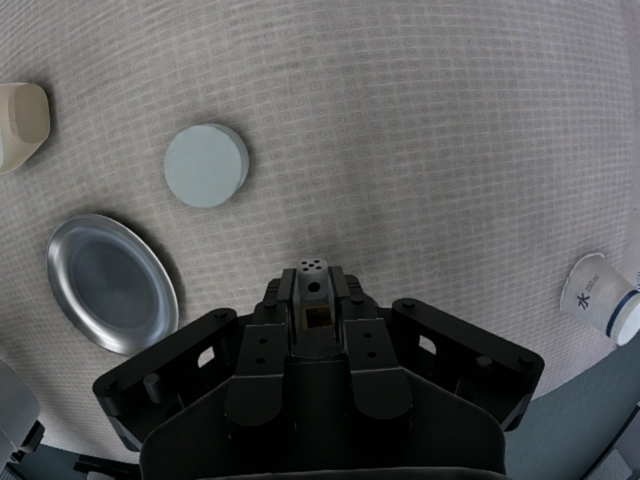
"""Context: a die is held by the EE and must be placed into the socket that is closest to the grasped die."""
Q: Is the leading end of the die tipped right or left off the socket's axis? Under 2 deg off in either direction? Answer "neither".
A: Left
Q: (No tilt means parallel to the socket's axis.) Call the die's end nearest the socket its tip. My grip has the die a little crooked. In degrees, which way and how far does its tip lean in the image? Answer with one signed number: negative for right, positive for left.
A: 5°
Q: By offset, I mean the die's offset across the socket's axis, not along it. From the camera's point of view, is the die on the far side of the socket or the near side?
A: The far side
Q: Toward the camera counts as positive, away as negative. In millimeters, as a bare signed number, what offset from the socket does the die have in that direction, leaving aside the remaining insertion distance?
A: -3.5
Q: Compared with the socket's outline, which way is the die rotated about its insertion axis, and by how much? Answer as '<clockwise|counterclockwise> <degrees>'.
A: counterclockwise 6
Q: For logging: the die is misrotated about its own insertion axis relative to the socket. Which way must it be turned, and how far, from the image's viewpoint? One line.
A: clockwise 6 degrees
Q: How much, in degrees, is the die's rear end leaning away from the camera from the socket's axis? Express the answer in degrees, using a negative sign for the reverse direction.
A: -4
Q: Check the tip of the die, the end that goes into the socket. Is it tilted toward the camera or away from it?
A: Away from it
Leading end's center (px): (313, 291)
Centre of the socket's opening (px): (321, 316)
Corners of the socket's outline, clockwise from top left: (304, 309), (337, 305), (339, 324), (304, 328)
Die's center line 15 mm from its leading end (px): (311, 267)
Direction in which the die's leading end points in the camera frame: [0.04, 0.90, 0.43]
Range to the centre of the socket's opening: 17.4 cm
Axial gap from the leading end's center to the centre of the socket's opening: 14.7 mm
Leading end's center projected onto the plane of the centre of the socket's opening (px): (316, 313)
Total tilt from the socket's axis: 6 deg
